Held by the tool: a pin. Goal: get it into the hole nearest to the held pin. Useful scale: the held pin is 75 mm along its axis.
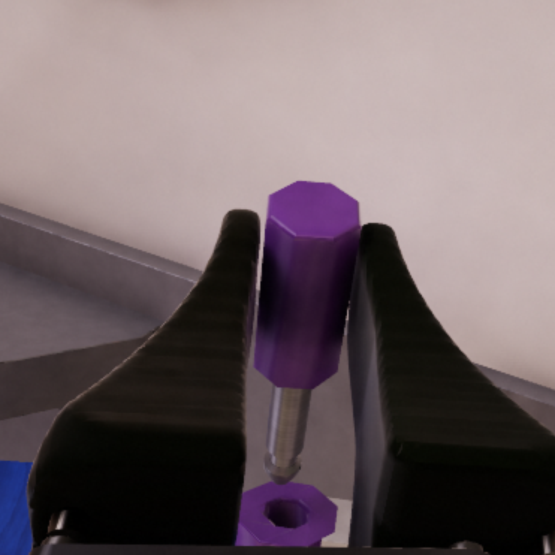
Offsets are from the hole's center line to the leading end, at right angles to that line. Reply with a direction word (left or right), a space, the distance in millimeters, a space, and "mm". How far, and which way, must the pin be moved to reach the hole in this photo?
right 2.5 mm

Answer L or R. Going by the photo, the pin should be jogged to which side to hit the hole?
R

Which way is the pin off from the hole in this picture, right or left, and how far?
Left, 2.5 mm

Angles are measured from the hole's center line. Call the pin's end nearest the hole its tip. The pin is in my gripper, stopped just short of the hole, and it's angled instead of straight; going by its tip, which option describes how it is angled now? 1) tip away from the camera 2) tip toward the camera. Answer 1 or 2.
1

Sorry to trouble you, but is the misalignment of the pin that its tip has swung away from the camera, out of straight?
Yes

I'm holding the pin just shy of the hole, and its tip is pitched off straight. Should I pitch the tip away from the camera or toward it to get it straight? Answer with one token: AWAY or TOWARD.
TOWARD
